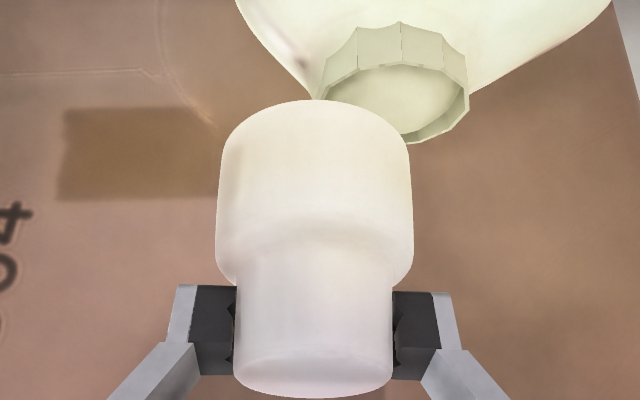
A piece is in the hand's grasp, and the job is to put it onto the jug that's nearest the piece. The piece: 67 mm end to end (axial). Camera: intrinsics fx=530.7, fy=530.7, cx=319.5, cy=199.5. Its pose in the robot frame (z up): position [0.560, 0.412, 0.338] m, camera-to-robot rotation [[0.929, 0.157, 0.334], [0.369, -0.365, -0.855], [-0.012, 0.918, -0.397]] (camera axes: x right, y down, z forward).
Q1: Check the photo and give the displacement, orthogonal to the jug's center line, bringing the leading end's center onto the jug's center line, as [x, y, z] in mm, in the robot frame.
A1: [24.9, 6.3, 0.0]
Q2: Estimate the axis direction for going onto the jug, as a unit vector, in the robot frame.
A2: [0.00, 0.00, -1.00]
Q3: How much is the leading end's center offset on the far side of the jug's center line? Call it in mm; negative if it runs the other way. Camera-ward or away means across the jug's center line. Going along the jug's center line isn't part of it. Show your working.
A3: Leading end at (315, 162), jug at (392, 109)
Gap along the axis ≈ 22.2 mm
Pushed straight on, it lands at (316, 103)
Its miss has a component of 8.5 px nearer to the camera
Scale that way ≈ 1.67 px/mm
Offset = 8.5 / 1.67 = 5.1 mm
Final answer: -5.1
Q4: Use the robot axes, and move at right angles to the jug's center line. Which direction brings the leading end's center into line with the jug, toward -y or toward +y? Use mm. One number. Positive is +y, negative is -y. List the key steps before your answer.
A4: Move to the right ≈ 25.2 mm, along [0.90, 0.43, 0.00]
Move further from the camera ≈ 5.1 mm, along [0.43, -0.90, 0.00]
y: 25.2 × 0.43 + 5.1 × -0.9 = 6.2 mm
Final answer: 6.2
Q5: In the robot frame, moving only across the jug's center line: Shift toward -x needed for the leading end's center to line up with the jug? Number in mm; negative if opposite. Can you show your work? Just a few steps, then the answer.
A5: Move to the right ≈ 25.2 mm, along [0.90, 0.43, 0.00]
Move further from the camera ≈ 5.1 mm, along [0.43, -0.90, 0.00]
x: 25.2 × 0.9 + 5.1 × 0.43 = 24.9 mm
Final answer: -24.9
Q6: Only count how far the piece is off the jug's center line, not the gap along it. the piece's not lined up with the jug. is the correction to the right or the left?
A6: to the right
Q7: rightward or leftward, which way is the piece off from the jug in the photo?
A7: leftward
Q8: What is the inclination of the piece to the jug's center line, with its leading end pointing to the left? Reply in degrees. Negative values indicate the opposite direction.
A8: 1
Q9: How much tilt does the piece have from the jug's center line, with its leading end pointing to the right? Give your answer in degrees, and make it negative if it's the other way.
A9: -1
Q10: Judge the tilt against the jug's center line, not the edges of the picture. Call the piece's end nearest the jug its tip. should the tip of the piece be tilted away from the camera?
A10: no
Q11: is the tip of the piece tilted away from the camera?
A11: yes
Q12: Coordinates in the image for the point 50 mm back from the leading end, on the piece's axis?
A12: (313, 313)
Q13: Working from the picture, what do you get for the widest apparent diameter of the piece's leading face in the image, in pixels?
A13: 185 px
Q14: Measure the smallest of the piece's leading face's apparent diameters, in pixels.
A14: 115 px
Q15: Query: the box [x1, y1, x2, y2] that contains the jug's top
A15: [316, 60, 470, 147]
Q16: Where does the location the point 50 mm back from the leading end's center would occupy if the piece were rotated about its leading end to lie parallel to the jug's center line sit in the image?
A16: (312, 323)
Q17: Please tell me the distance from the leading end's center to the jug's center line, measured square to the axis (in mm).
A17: 25.7 mm
